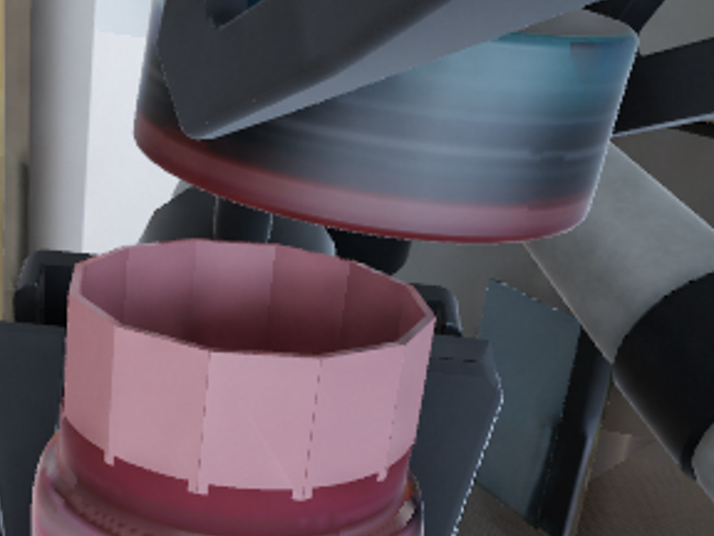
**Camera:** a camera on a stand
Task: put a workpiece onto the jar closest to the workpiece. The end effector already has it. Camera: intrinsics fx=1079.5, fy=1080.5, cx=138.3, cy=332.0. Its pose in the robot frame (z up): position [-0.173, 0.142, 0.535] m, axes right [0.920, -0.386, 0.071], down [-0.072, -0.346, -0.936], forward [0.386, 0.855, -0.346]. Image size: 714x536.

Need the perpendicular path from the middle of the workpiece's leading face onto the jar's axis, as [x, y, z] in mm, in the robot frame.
[-7.5, 13.4, 0.0]
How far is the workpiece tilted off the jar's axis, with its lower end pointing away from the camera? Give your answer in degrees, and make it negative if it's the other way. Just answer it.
4
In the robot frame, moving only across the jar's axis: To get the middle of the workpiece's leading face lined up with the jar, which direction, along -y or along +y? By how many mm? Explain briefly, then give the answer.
Move right ≈ -13.5 mm, along [0.84, -0.54, 0.00]
Move farther from the camera ≈ 7.3 mm, along [0.54, 0.84, 0.00]
y: -13.5 × -0.54 + 7.3 × 0.84 = 13.4 mm
=> 13.4 mm +y
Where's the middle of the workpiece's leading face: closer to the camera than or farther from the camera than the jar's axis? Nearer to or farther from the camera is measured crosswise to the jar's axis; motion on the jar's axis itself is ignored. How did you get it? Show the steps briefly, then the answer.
Lower end at (352, 168), jar at (247, 287)
Gap along the axis ≈ 22.1 mm
Pushed straight on, it lands at (332, 312)
Its miss has a component of 14.3 px closer to the camera
Scale that way ≈ 1.95 px/mm
Offset = 14.3 / 1.95 = 7.3 mm
=> closer
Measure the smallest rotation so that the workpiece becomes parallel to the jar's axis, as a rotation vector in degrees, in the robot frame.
[-5, -1, 0]
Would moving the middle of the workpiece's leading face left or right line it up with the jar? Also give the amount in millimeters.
13.5 mm left
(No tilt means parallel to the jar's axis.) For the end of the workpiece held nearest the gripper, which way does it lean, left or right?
right
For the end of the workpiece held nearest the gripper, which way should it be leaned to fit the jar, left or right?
left
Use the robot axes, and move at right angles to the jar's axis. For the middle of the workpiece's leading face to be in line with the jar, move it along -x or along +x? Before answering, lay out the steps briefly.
Move right ≈ -13.5 mm, along [0.84, -0.54, 0.00]
Move farther from the camera ≈ 7.3 mm, along [0.54, 0.84, 0.00]
x: -13.5 × 0.84 + 7.3 × 0.54 = -7.4 mm
=> -x
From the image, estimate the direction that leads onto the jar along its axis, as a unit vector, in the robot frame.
[0.00, 0.00, -1.00]
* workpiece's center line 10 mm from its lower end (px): (367, 100)
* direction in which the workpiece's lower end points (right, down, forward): [-0.13, 0.90, 0.41]
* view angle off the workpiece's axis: 76 degrees
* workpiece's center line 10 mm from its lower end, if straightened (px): (362, 99)
